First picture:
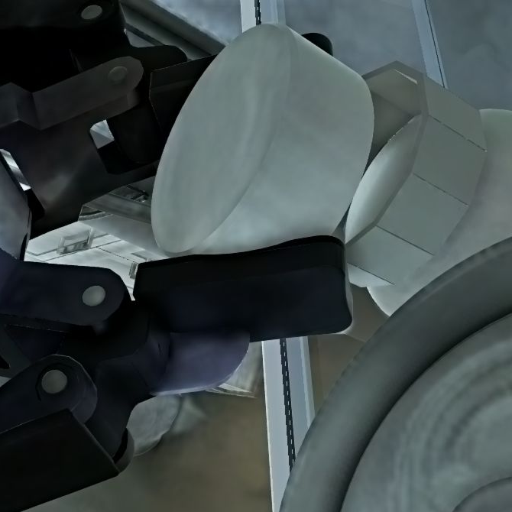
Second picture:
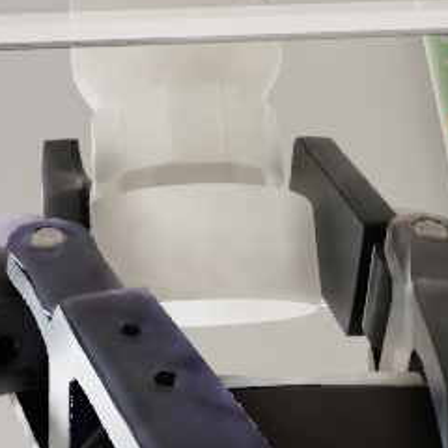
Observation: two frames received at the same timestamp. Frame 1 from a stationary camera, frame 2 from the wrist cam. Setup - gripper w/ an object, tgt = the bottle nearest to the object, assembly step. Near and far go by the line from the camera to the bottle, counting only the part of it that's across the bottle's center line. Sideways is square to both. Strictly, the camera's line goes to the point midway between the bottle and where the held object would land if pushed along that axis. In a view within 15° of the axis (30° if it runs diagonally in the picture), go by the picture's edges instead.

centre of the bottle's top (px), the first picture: (348, 164)
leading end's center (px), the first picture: (288, 184)
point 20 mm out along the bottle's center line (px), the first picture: (265, 118)
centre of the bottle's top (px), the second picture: (187, 191)
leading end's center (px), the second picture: (190, 213)
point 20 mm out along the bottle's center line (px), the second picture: (195, 291)
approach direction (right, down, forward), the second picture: [-0.03, -0.92, 0.39]
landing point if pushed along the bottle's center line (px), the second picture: (187, 177)
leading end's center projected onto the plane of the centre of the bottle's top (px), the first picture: (315, 199)

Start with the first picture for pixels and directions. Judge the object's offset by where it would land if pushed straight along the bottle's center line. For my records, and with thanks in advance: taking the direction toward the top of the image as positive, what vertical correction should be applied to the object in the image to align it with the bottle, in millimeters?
+8.1 mm

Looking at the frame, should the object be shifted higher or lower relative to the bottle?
Higher

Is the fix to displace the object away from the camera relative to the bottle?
No

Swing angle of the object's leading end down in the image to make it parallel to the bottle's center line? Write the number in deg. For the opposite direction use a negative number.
-1.4

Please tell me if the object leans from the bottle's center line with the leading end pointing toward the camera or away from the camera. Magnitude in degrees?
1.4° away

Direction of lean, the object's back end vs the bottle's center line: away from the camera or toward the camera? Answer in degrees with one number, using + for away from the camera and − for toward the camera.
-1.4

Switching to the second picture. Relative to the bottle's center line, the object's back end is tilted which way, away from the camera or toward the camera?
away

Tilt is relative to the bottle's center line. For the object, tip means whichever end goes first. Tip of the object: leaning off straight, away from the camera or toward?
Toward
